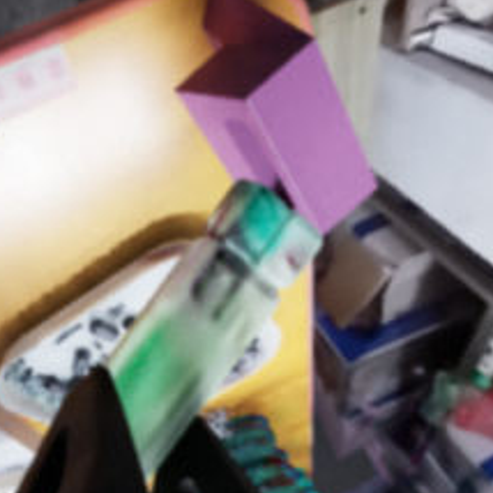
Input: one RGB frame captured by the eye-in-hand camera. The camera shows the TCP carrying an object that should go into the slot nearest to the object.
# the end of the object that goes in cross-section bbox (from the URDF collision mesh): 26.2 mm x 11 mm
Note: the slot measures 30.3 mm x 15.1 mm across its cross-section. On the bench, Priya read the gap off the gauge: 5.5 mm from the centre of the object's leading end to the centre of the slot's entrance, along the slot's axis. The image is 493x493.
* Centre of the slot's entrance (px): (259,165)
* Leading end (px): (287,205)
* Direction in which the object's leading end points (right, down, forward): [0.58, -0.81, -0.06]
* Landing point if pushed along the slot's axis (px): (304,190)
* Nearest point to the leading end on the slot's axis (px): (244,179)
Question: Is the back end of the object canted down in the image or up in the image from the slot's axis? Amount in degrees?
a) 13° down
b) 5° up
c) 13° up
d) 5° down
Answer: a
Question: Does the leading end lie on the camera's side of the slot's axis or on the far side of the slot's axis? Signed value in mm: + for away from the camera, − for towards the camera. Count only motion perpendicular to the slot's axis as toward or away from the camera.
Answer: -12.4
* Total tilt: 13°
